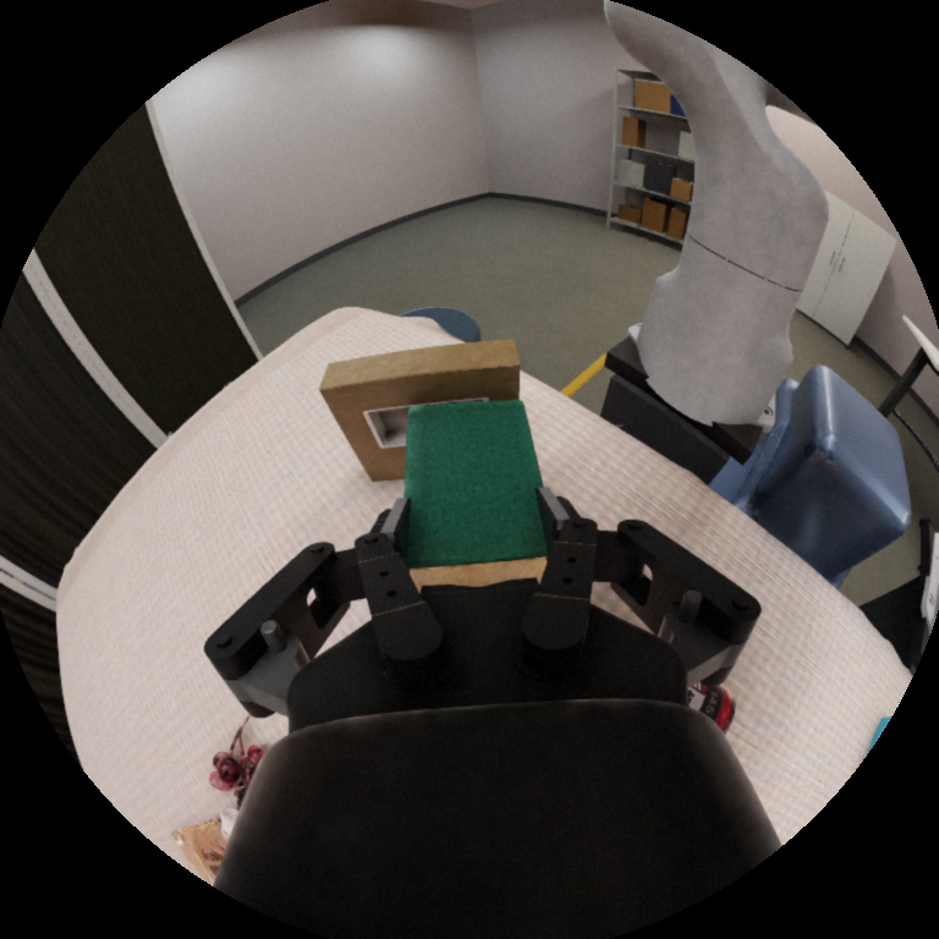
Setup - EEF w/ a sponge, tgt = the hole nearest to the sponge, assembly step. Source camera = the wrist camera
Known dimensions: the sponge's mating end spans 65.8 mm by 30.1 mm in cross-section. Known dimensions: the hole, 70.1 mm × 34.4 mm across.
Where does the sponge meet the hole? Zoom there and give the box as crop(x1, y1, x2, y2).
crop(290, 370, 680, 760)
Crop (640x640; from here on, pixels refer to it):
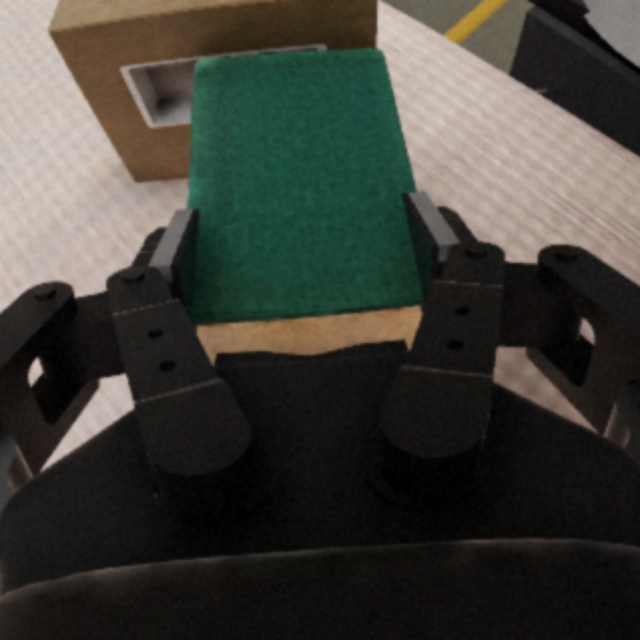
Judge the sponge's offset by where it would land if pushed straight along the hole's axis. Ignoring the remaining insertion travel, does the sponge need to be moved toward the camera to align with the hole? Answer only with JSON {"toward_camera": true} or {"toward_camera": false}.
{"toward_camera": false}
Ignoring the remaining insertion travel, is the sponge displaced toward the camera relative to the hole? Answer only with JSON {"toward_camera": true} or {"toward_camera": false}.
{"toward_camera": true}
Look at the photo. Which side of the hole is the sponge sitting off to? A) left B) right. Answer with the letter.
B
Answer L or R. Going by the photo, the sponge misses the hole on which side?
R
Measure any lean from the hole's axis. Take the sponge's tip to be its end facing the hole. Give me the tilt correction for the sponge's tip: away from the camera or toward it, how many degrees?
Toward the camera, 7°
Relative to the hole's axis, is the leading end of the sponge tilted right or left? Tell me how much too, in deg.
0°
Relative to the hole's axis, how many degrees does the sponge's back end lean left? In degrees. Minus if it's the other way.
0
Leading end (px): (290, 82)
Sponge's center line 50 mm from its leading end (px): (298, 190)
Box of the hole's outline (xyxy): [127, 47, 323, 125]
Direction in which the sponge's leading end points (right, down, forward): [-0.05, -0.76, 0.65]
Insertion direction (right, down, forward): [-0.04, -0.83, 0.56]
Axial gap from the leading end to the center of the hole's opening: 3.5 mm
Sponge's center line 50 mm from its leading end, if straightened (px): (296, 201)
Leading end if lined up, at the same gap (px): (228, 95)
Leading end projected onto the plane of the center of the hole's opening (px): (290, 75)
